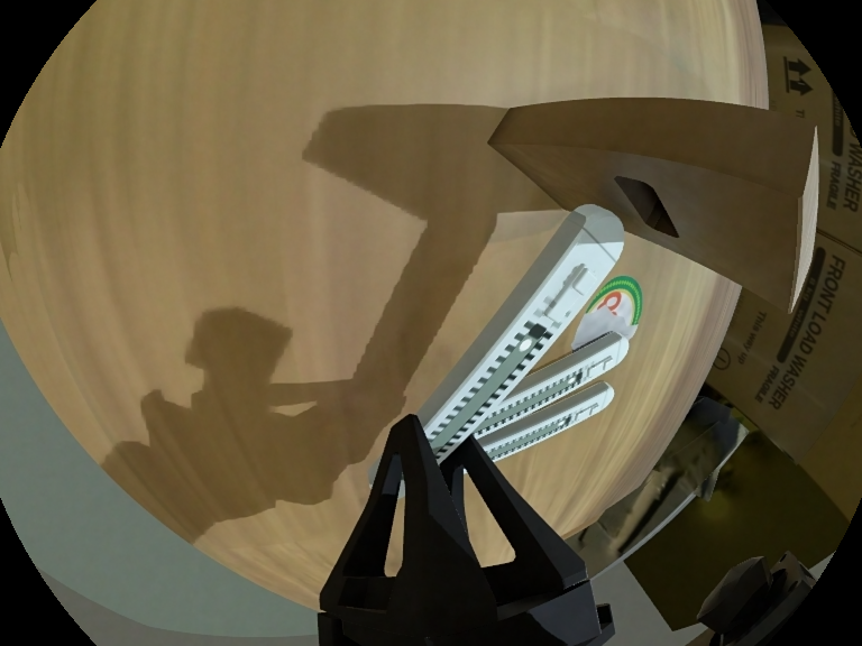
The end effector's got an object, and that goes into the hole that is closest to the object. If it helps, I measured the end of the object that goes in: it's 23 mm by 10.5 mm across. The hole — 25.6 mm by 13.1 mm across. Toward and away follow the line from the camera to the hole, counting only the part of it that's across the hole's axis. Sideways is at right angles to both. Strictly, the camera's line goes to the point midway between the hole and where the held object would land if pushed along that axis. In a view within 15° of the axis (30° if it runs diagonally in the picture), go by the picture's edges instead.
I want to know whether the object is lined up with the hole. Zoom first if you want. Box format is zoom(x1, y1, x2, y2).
zoom(440, 140, 750, 450)
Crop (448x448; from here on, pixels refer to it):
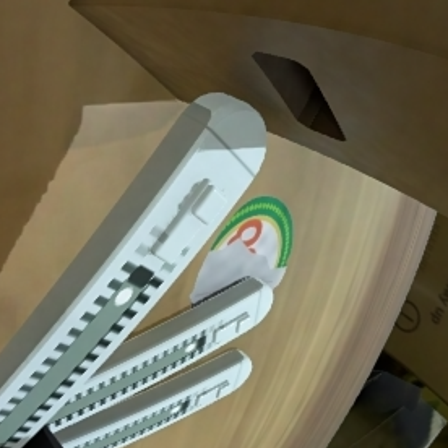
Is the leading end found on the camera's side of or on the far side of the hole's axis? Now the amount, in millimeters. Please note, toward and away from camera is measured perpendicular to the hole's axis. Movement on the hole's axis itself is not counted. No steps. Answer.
far side, 16 mm
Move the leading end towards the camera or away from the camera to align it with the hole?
towards
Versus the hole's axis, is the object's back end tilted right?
no
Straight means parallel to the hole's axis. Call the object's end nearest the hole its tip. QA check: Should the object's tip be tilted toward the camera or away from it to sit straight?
The tip should be tilted 4° away from the camera.
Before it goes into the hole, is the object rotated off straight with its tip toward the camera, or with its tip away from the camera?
It's rotated with its tip toward the camera.
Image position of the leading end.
(247, 106)
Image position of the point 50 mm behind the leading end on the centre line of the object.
(115, 280)
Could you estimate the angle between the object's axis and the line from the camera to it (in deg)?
76°
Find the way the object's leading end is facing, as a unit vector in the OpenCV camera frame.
[0.54, -0.76, -0.36]
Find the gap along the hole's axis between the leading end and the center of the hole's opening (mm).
2 mm
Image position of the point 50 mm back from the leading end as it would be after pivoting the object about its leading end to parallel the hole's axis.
(127, 293)
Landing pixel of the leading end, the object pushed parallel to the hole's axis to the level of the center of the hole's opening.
(252, 97)
